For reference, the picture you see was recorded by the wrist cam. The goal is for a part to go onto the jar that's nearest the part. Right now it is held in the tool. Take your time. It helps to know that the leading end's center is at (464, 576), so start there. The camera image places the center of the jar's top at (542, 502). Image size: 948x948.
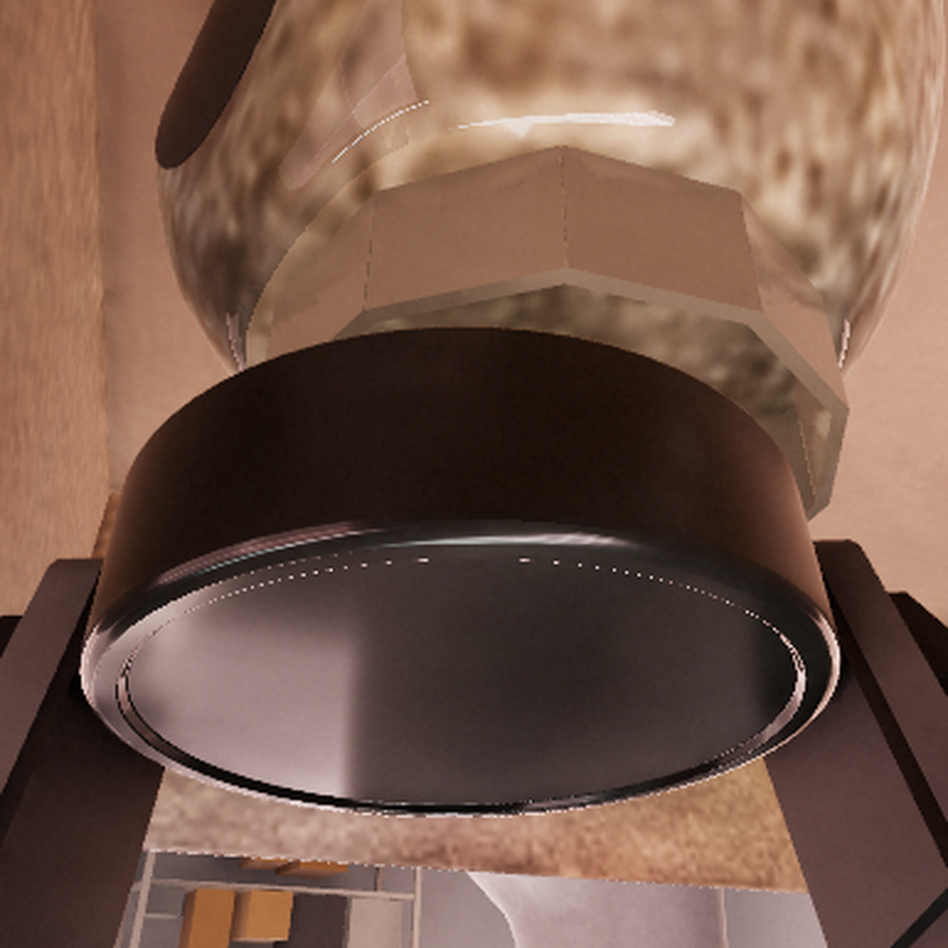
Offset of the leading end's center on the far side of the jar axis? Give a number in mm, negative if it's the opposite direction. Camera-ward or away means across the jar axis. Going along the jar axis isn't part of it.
2.9
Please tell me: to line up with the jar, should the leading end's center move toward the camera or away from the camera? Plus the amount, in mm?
Toward, 2.9 mm
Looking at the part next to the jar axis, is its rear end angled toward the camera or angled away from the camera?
Toward
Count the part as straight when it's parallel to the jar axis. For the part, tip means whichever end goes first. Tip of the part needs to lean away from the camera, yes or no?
No
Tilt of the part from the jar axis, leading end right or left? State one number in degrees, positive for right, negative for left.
-2
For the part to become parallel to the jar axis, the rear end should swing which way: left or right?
Left
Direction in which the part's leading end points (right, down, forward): [-0.02, -0.87, 0.49]
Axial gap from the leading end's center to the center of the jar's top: 7.0 mm
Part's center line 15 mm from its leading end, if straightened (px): (460, 716)
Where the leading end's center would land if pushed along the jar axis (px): (465, 518)
